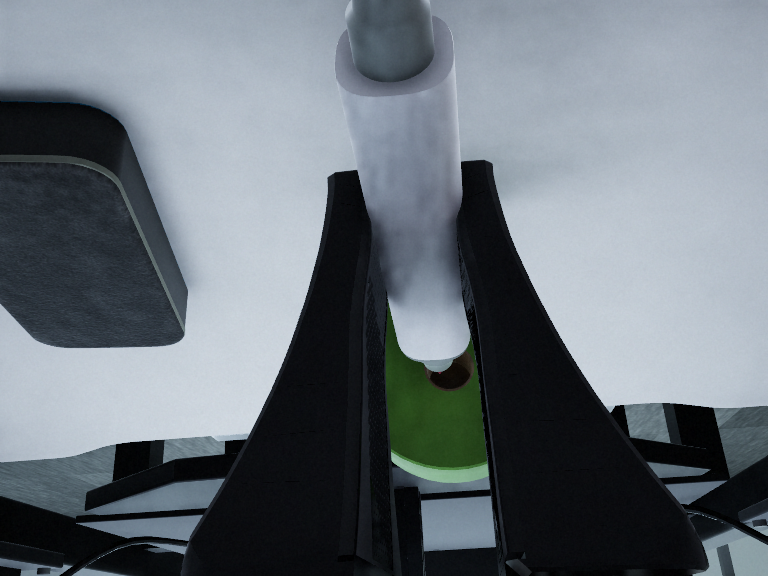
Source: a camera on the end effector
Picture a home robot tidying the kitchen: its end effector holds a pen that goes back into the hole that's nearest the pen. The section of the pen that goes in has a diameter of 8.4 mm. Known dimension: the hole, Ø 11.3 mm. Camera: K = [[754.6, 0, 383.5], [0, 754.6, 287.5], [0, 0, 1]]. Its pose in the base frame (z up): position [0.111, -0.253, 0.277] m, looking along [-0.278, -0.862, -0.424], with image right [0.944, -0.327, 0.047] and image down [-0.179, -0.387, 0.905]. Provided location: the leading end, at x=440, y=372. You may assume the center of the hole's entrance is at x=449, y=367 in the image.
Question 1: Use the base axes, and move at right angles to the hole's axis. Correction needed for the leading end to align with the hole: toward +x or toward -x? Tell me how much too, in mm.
+x, 2.3 mm
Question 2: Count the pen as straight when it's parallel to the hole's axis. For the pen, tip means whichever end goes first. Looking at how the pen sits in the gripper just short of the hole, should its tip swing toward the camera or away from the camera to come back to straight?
Its tip should swing 7° away from the camera.
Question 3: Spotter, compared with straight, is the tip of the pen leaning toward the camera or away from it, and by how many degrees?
Toward the camera, 7°
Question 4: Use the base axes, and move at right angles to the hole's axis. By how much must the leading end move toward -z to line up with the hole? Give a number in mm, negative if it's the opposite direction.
1.7
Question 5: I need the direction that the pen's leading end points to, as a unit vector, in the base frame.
[-0.21, -0.97, 0.12]
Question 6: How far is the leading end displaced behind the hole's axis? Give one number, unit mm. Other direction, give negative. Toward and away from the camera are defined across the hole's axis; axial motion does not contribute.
-1.6
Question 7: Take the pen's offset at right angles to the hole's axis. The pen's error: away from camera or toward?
Toward the camera.
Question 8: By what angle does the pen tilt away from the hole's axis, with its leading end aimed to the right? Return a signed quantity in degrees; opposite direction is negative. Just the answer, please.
0
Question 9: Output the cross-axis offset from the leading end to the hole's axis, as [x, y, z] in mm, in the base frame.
[2.3, -0.5, -1.7]
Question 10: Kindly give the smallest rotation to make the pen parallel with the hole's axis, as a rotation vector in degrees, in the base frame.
[7, -2, -1]
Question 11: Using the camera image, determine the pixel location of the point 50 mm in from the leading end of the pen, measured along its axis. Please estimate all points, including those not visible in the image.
x=423, y=261
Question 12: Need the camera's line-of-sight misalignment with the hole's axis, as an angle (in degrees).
19°
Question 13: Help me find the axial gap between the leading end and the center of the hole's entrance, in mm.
1.5 mm
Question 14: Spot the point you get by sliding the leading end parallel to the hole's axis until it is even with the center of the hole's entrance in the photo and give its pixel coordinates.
x=440, y=374
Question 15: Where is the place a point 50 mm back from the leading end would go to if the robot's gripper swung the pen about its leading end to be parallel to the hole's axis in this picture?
x=428, y=289
